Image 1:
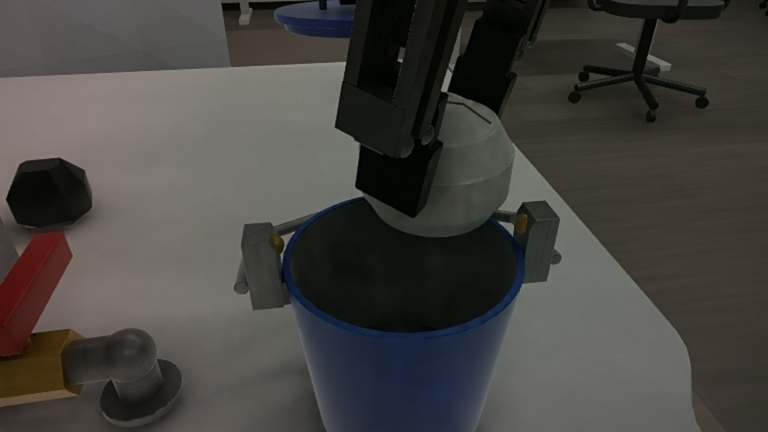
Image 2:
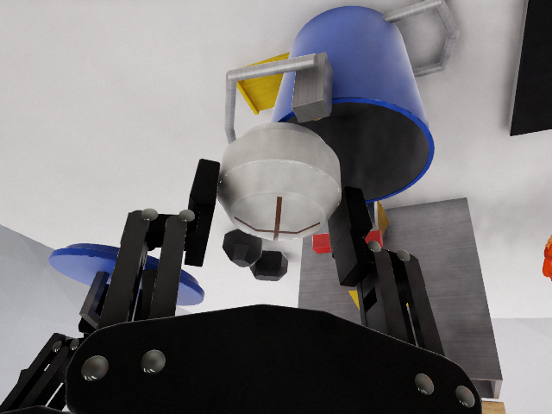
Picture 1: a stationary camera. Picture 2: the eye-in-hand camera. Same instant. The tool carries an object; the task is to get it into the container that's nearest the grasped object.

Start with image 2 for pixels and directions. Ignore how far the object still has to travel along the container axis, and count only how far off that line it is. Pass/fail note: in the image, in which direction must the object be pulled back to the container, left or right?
Right
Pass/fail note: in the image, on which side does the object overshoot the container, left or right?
Left
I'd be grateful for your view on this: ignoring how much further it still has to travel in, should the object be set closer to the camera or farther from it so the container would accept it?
farther
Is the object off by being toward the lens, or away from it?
Toward the lens, 4.3 mm.
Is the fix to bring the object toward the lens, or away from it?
Away from the lens, 4.3 mm.
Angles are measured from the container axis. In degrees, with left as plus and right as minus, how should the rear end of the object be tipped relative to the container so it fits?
+3°
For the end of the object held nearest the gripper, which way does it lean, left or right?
right
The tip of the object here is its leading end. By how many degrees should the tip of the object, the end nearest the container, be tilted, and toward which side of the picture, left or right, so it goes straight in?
3° to the right
